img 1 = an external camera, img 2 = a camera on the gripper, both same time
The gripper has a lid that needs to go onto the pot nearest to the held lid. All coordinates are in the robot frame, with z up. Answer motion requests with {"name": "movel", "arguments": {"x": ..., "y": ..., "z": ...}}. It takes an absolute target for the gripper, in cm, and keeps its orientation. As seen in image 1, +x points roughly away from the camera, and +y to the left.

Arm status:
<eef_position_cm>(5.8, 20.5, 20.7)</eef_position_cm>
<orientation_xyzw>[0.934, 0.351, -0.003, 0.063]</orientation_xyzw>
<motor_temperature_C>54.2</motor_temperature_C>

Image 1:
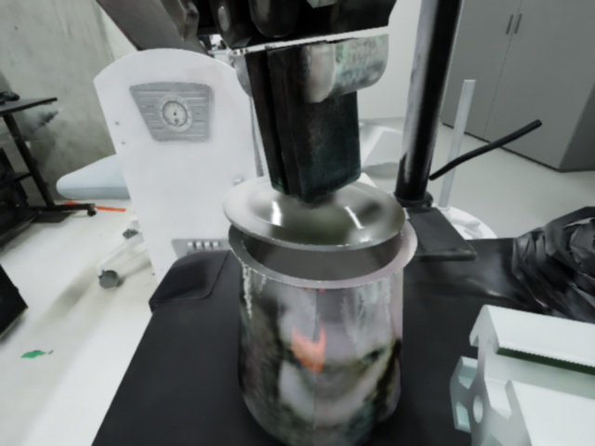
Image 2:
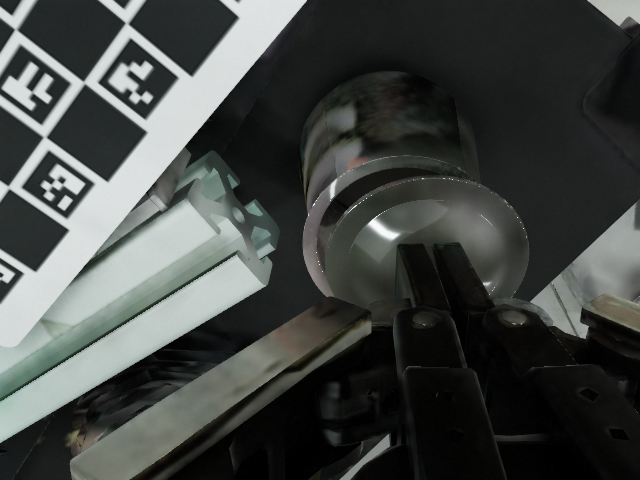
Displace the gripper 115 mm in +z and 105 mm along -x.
{"name": "movel", "arguments": {"x": -4.7, "y": 20.5, "z": 32.2}}
